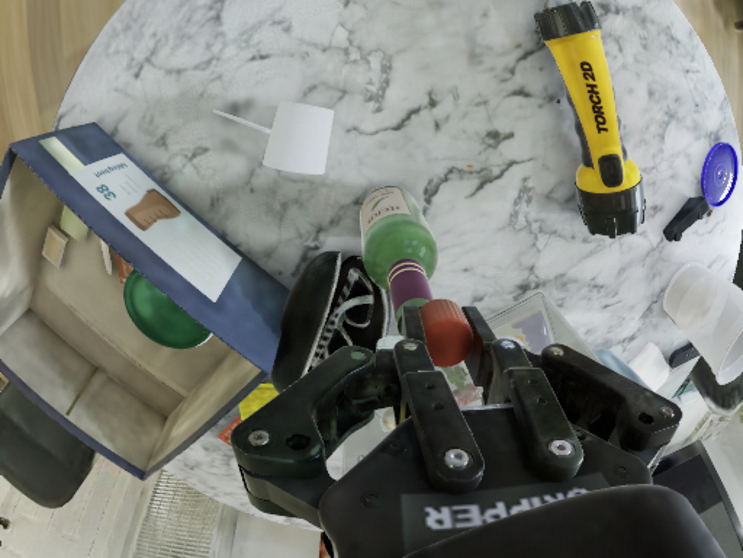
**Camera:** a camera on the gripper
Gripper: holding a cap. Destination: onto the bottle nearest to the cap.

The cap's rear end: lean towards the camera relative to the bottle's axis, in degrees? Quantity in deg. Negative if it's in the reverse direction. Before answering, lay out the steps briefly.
If it were straight, the cap would be seen about 38° from end-on
It's seen about 28° from end-on
Its rear end leans 38 - 28 = 10° nearer to the camera, so its leading end points further from the camera
Answer: 10
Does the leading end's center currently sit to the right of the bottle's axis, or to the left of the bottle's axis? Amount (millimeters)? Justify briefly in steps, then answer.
Leading end at (439, 321), bottle at (418, 324)
Gap along the axis ≈ 3.2 mm
Pushed straight on, it lands at (437, 318)
Its miss has a component of 20.2 px to the right
Scale that way ≈ 2.1 px/mm
Offset = 20.2 / 2.1 = 9.6 mm
Answer: 9.6 mm right
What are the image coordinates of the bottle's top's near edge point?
(413, 307)
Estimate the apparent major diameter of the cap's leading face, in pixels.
51
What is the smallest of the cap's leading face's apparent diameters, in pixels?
45
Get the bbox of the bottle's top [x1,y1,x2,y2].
[397, 306, 439, 341]
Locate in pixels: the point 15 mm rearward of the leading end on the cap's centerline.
(444, 337)
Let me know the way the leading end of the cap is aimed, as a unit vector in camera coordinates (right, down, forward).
[0.01, -0.33, 0.94]
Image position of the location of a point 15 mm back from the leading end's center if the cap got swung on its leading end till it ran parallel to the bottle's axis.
(445, 342)
